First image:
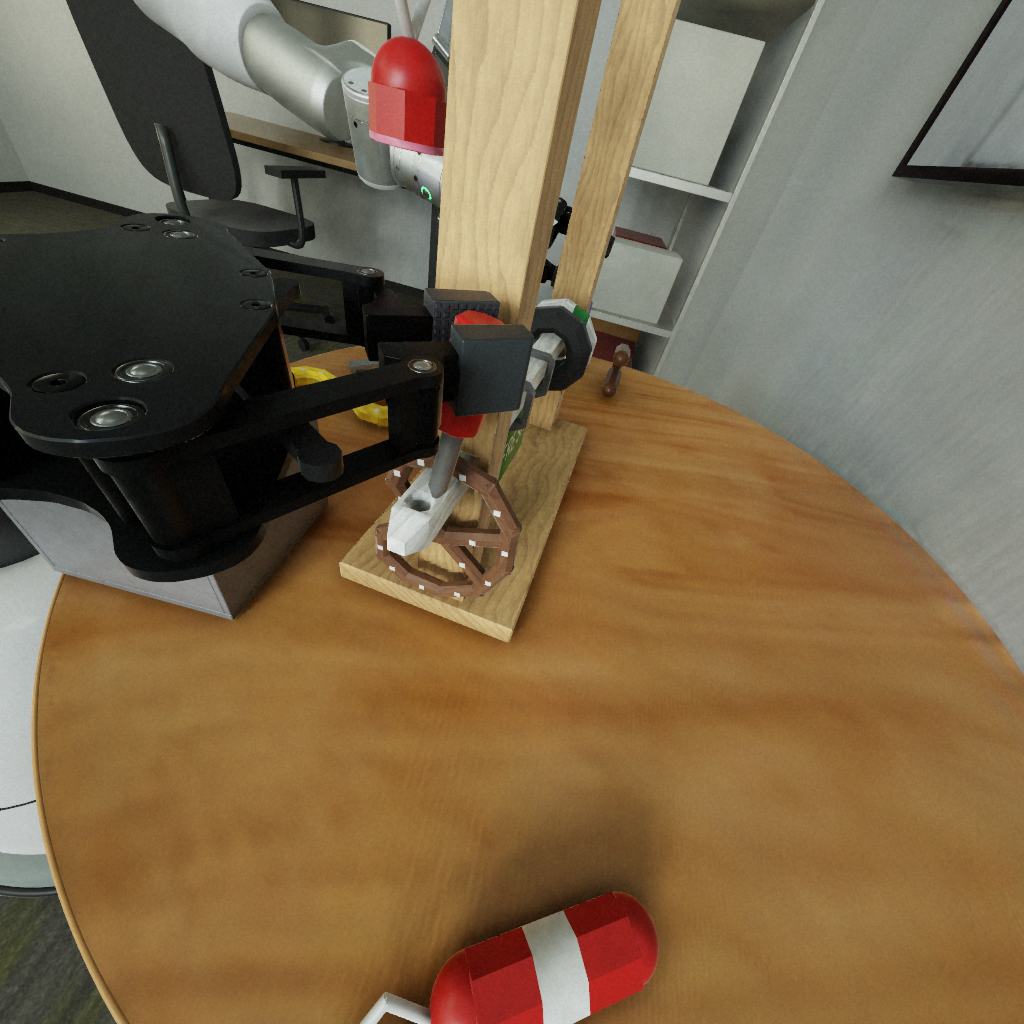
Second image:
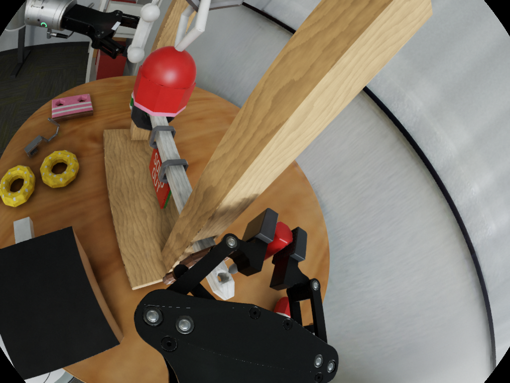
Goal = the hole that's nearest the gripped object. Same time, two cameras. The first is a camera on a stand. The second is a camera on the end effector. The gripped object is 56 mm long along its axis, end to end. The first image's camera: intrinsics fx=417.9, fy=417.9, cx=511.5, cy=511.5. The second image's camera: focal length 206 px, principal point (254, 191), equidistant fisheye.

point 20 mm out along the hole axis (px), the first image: (423, 450)
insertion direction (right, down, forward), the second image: [-0.52, 0.56, 0.64]
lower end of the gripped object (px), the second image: (229, 271)
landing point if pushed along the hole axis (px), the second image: (227, 273)
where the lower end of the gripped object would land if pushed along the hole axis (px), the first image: (434, 504)
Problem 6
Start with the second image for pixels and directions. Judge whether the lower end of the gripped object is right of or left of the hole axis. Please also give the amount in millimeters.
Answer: right, 3.4 mm
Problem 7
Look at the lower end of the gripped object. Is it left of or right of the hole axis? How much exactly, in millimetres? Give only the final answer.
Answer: right, 3.4 mm
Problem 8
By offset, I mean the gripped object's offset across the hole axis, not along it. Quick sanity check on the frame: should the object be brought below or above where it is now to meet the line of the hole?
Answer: Below
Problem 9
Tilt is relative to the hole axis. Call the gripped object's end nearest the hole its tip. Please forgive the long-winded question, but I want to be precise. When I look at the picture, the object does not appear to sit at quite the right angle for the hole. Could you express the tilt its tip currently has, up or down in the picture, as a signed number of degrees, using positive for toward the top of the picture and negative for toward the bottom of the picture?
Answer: -7°
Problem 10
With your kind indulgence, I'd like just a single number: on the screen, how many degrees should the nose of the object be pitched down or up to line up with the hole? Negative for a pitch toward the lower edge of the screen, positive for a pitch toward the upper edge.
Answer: +7°
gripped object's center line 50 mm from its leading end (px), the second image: (277, 237)
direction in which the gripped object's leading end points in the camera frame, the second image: [-0.58, 0.62, 0.53]
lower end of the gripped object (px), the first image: (435, 496)
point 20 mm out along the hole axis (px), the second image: (235, 268)
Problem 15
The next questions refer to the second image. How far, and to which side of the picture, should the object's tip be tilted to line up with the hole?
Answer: 4° to the right
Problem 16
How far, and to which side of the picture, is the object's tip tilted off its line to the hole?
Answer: 4° to the left
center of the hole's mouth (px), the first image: (420, 501)
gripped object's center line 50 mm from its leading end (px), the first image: (478, 345)
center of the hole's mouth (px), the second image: (222, 276)
